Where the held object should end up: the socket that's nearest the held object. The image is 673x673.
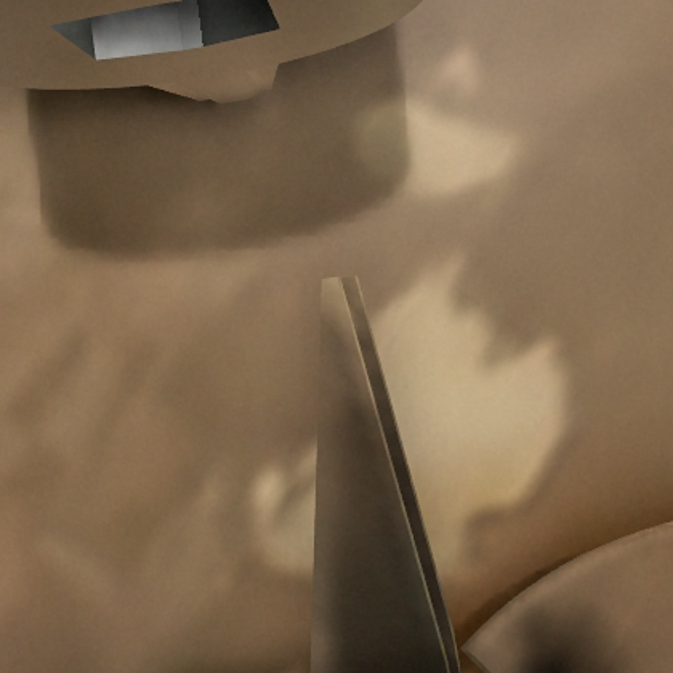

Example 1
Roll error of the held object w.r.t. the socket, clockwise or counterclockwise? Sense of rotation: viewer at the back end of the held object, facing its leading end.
counterclockwise

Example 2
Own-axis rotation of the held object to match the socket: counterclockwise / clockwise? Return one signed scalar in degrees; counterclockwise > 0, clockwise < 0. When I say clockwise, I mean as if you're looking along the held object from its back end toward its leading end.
-6.9

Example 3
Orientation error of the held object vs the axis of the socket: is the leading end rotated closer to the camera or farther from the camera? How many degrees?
closer, 1.4 degrees

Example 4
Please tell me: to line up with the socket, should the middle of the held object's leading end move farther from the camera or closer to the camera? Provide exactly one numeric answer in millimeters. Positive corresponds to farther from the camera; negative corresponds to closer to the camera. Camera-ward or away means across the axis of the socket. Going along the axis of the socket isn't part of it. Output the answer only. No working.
+0.1
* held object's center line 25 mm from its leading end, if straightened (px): (381, 627)
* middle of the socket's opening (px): (172, 29)

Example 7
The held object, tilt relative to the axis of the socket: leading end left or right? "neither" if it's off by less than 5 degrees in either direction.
neither
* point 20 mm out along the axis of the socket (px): (209, 318)
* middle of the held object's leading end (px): (339, 275)
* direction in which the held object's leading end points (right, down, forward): [-0.13, -0.99, -0.09]
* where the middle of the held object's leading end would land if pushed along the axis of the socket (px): (307, 9)
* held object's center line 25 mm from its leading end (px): (382, 624)
